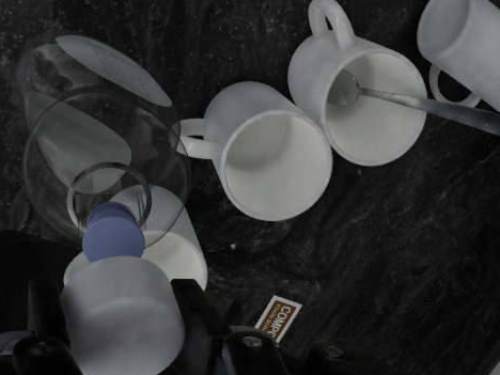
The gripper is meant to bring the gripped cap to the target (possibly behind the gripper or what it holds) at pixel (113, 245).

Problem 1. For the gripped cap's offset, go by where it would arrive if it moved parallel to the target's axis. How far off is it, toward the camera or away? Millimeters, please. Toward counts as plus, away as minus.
+1.8 mm
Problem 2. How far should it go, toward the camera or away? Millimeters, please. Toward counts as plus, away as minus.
-1.8 mm
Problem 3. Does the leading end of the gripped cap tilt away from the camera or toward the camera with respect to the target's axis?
Toward
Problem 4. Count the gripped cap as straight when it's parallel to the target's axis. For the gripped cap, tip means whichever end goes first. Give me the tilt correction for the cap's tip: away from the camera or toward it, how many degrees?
Away from the camera, 7°
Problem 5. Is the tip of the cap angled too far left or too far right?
Too far left
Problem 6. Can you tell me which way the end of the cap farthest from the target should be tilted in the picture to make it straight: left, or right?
Left
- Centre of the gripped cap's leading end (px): (115,302)
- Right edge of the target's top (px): (145,243)
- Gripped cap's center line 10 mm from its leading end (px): (122,326)
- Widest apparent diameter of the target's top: 63 px
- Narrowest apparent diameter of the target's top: 55 px
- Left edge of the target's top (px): (81,247)
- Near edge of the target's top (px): (111,216)
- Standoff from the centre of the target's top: 35.5 mm
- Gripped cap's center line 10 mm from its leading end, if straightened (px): (116,323)
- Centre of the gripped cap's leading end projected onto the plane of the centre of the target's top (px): (112,240)
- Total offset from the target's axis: 1.9 mm
